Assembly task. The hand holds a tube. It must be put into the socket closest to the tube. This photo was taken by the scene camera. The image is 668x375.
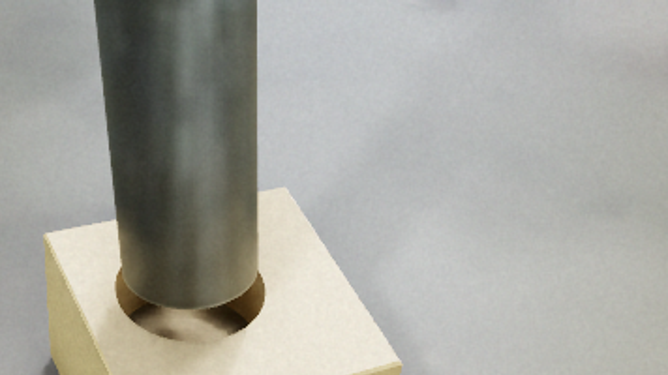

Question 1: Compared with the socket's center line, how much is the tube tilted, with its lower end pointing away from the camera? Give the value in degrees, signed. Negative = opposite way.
-5

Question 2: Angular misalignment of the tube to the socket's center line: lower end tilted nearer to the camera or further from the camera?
nearer

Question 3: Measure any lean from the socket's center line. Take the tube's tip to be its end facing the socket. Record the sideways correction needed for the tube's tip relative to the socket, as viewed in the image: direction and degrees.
Left, 5°

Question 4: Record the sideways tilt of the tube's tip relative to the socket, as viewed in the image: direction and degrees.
Right, 5°

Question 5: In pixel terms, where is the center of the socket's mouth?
(191, 287)

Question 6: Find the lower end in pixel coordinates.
(190, 267)

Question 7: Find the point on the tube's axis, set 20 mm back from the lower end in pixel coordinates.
(185, 165)

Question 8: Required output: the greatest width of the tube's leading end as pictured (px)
136

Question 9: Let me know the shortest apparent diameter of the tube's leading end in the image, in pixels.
83

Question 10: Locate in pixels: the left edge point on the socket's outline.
(115, 282)

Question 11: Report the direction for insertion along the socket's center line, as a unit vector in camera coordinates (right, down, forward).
[-0.20, 0.68, 0.71]

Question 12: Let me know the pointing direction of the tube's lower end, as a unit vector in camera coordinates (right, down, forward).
[-0.10, 0.75, 0.66]

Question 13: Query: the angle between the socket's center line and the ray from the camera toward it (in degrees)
45

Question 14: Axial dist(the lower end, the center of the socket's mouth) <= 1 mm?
no

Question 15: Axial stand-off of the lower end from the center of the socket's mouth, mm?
4.6 mm

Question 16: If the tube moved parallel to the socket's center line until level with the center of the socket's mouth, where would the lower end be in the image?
(189, 287)

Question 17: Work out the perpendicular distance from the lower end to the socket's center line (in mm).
0.3
